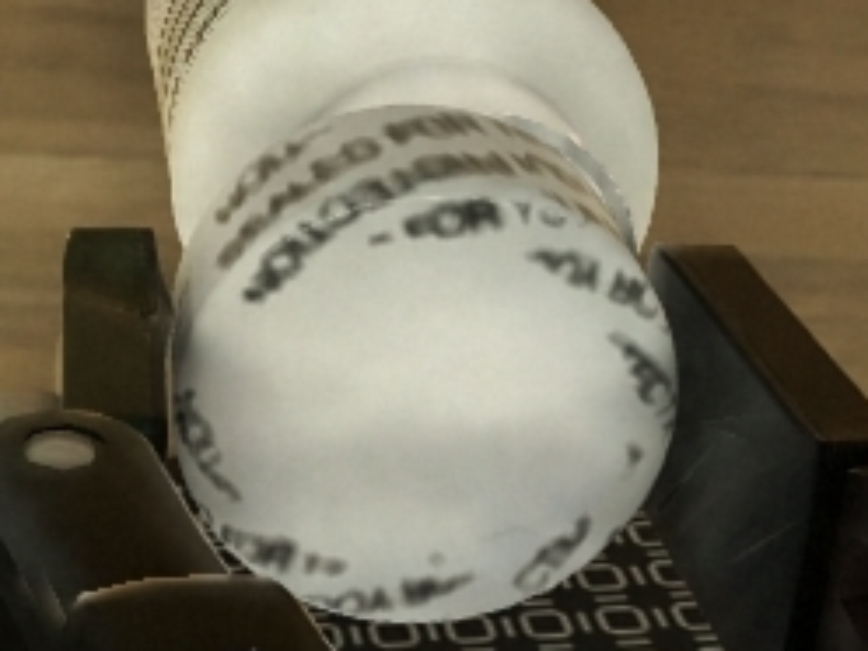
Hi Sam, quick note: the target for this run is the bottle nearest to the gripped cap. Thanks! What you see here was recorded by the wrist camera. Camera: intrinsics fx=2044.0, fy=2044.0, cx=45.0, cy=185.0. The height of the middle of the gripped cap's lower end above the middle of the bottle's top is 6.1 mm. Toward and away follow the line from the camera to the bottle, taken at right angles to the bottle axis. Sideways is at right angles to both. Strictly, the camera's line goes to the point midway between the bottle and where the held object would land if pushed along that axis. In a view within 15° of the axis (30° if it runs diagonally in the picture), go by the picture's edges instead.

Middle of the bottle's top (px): x=458, y=279
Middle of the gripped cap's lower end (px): x=397, y=308
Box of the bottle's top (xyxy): [278, 109, 639, 437]
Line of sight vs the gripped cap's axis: 31°
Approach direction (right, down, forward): [0.00, -0.38, 0.92]
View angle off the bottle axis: 28°
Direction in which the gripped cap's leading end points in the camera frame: [0.00, -0.43, 0.90]
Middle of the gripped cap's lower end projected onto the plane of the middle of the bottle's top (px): x=386, y=277
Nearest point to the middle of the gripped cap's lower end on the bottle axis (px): x=472, y=310
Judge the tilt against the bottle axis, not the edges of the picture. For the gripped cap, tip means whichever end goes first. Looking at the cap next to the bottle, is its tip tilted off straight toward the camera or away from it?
Its tip is tilted off toward the camera.
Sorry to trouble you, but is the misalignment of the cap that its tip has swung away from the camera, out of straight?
No
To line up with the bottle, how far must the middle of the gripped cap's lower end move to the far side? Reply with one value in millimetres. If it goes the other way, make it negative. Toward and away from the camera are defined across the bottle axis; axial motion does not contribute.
3
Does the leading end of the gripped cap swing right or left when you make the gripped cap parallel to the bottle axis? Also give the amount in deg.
Left, 1°
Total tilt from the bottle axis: 3°
